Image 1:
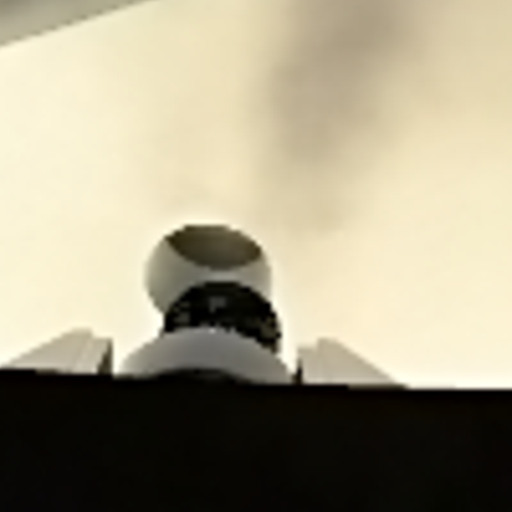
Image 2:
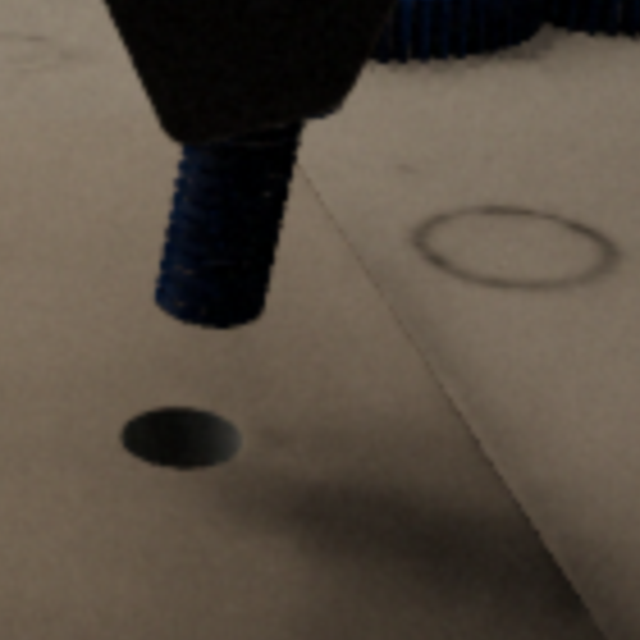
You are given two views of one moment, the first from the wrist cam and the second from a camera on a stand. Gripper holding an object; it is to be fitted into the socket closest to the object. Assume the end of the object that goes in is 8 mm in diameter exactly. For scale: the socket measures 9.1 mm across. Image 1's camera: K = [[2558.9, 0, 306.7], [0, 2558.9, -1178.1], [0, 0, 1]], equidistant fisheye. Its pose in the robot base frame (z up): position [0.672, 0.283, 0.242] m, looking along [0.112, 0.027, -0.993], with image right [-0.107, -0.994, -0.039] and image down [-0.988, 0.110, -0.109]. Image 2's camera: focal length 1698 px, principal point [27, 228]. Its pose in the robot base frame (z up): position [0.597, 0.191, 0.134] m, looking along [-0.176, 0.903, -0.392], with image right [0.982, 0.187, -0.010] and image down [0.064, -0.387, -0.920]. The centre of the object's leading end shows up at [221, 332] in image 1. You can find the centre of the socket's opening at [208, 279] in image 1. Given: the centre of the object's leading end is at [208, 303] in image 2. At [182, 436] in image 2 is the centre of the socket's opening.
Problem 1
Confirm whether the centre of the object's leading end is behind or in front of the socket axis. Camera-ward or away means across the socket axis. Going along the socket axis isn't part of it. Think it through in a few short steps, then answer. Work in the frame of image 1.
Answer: Image 1: leading end at [221, 332], socket at [208, 279]
Image 2: leading end at [208, 303], socket at [182, 436]
Let g be the gap along the axis, d the offset away from image 1's camera, and s the offset to the right in image 1
s ≈ 1.5 mm
In image 1 it looks 3.6 mm out along the axis: 0.45 g + 0.89 d - 0.01 s = 3.6
In image 2 it looks 9.7 mm out along the axis: 0.87 g + 0.17 d - 0.47 s = 9.7
Solving: g = 12.4 mm, d = -2.2 mm
So: In front

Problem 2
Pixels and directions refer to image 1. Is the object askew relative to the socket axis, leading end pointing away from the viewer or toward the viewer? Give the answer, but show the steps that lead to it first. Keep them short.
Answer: Leading end at [221, 332]
10 mm back along its center line: [212, 380]
If it were straight, that would be at [210, 400]
The difference has a component of 19.1 px toward the viewer
At about 12.83 px/mm, that's 19.1 / 12.83 = 1.5 mm
Its tail end leans asin(1.5 / 10) = 9° that way, so its leading end points away from the viewer
So: Away

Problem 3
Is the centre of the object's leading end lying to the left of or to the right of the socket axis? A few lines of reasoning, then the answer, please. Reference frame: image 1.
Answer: Leading end at [221, 332], socket at [208, 279]
Gap along the axis ≈ 12.5 mm
Pushed straight in, it lands at [233, 256]
Its miss has a component of 21.0 px to the right
Scale that way ≈ 13.84 px/mm
Offset = 21.0 / 13.84 = 1.5 mm
So: Right
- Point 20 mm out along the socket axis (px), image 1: [185, 407]
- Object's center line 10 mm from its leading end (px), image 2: [233, 180]
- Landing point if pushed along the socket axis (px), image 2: [203, 451]
